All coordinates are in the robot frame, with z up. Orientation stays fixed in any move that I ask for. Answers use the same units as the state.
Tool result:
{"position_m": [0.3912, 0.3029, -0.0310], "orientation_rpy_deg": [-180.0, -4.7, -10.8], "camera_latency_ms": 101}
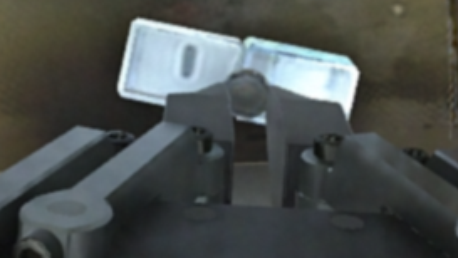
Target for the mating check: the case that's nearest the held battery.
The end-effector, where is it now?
[0.3912, 0.3029, -0.0310]
